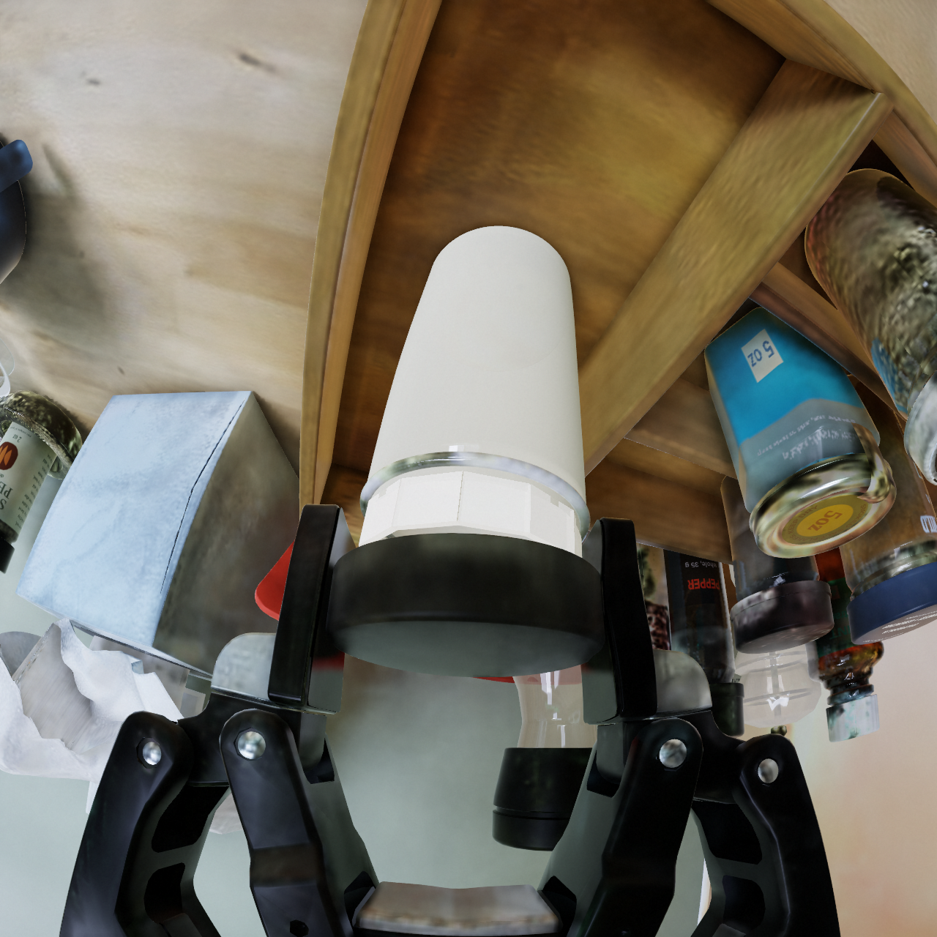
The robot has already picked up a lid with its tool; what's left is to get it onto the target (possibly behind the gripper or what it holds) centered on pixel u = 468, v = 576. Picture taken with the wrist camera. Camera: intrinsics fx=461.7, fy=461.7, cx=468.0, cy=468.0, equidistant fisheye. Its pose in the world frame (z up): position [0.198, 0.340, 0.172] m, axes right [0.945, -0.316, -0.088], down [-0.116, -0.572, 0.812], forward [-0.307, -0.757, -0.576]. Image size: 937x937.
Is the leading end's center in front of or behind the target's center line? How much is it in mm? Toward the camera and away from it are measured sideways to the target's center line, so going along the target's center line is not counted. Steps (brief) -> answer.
Leading end at [467, 589], target at [468, 576]
Gap along the axis ≈ 3.5 mm
Pushed straight on, it lands at [468, 572]
Its miss has a component of 3.5 px toward the viewer
Scale that way ≈ 1.91 px/mm
Offset = 3.5 / 1.91 = 1.8 mm
So: 1.8 mm in front
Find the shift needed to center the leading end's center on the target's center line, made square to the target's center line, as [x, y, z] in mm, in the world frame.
[-0.5, -1.7, 0.0]
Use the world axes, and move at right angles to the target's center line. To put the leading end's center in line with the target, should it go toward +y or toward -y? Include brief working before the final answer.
Move to the right ≈ 0.1 mm, along [0.94, -0.35, 0.00]
Move away from the viewer ≈ 1.8 mm, along [-0.35, -0.94, 0.00]
y: 0.1 × -0.35 + 1.8 × -0.94 = -1.7 mm
So: -y
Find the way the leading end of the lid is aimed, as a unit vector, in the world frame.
[-0.05, 0.03, -1.00]
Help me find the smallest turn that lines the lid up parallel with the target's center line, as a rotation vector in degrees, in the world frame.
[-2, -3, 0]
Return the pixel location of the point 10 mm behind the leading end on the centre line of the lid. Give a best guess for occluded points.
[465, 639]
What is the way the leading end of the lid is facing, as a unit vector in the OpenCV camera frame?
[0.03, -0.82, 0.57]
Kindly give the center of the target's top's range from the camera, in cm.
9.2 cm
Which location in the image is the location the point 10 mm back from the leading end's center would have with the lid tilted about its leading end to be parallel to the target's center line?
[462, 639]
